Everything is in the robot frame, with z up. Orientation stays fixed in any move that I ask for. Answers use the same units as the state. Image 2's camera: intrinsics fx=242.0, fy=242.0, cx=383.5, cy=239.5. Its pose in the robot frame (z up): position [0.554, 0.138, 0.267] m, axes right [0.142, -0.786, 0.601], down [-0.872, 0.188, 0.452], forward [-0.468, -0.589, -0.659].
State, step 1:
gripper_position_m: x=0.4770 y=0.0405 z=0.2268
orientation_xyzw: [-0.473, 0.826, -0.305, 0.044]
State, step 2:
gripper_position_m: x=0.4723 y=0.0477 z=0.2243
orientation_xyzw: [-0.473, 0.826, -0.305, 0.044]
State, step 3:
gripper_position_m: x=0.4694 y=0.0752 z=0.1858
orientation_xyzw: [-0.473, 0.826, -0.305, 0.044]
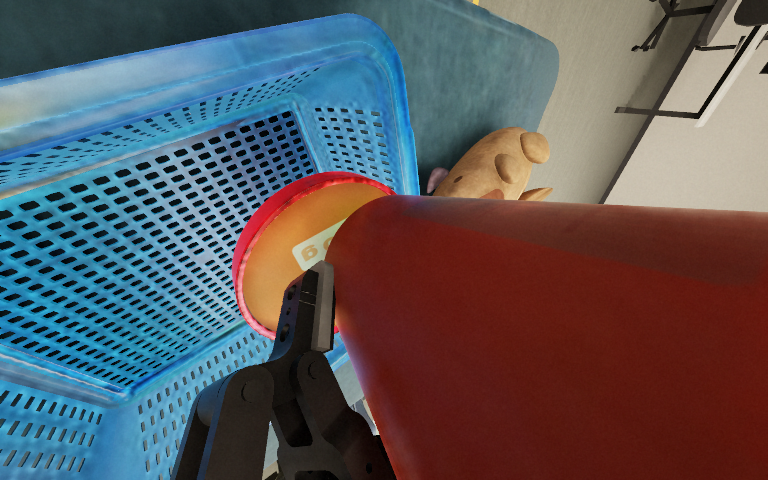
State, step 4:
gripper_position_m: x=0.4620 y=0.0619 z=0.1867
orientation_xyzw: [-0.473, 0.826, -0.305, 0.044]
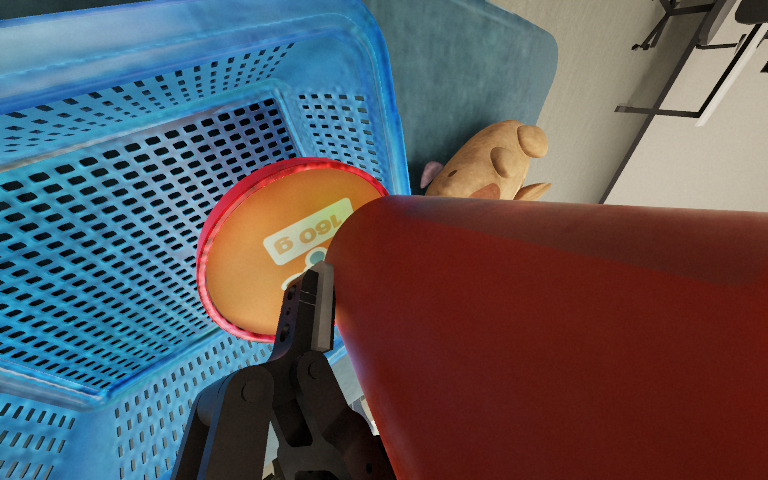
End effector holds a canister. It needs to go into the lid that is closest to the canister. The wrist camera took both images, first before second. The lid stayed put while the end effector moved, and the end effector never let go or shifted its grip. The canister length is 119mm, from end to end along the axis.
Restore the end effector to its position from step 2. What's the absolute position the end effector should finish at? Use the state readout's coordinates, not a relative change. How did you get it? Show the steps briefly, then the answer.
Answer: Now at x=0.4620 y=0.0619 z=0.1867
Move by x=0.0103 y=-0.0142 z=0.0376
x: 0.4620 + 0.0103 = 0.4723
y: 0.0619 - 0.0142 = 0.0477
z: 0.1867 + 0.0376 = 0.2243
So: x=0.4723 y=0.0477 z=0.2243
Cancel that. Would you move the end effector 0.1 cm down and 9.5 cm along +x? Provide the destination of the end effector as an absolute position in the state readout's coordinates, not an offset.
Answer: x=0.5570 y=0.0619 z=0.1857
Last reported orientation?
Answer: [-0.473, 0.826, -0.305, 0.044]
